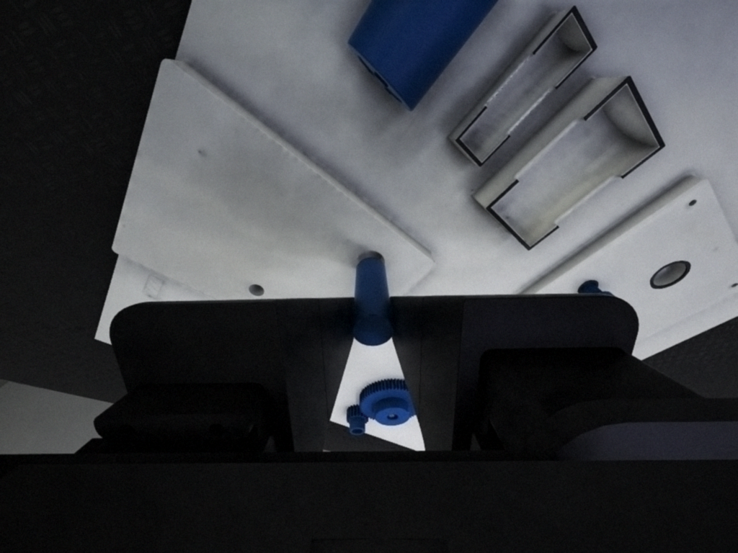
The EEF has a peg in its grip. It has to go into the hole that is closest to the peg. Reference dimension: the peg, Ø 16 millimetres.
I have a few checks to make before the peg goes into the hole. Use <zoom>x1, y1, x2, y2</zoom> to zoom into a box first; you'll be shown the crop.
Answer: <zoom>290, 200, 470, 380</zoom>
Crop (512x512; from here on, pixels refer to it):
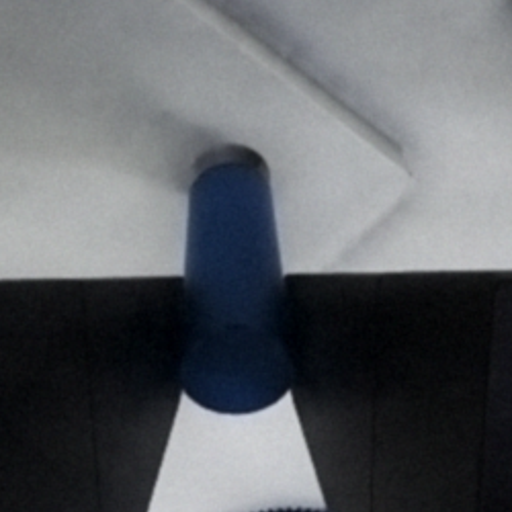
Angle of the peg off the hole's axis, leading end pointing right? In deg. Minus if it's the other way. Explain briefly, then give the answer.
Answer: Leading end at (230, 199)
30 mm back along its center line: (233, 291)
If it were straight, that would be at (235, 305)
The difference has a component of 1.5 px left
At about 6.38 px/mm, that's 1.5 / 6.38 = 0.2 mm
Its rear end leans asin(0.2 / 30) = 0° that way
Answer: 0
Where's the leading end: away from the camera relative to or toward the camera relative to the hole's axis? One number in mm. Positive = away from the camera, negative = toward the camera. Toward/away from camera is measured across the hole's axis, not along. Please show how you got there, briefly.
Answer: Leading end at (230, 199), hole at (228, 180)
Gap along the axis ≈ 10.5 mm
Pushed straight in, it lands at (229, 170)
Its miss has a component of 9.6 px toward the camera
Scale that way ≈ 4.17 px/mm
Offset = 9.6 / 4.17 = 2.3 mm
Answer: -2.3
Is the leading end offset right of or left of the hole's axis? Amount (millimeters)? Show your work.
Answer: Leading end at (230, 199), hole at (228, 180)
Gap along the axis ≈ 10.5 mm
Pushed straight in, it lands at (229, 170)
Its miss has a component of 0.7 px right
Scale that way ≈ 4.9 px/mm
Offset = 0.7 / 4.9 = 0.1 mm
Answer: 0.1 mm right
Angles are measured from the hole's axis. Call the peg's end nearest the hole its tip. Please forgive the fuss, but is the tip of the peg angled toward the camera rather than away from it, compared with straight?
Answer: No
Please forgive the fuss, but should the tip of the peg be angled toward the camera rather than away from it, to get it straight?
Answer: Yes
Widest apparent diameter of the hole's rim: 82 px
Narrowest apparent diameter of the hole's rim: 69 px
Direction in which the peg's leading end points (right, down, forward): [-0.01, -0.50, 0.87]
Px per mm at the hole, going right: 4.9
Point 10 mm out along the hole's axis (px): (230, 208)
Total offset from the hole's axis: 2.3 mm
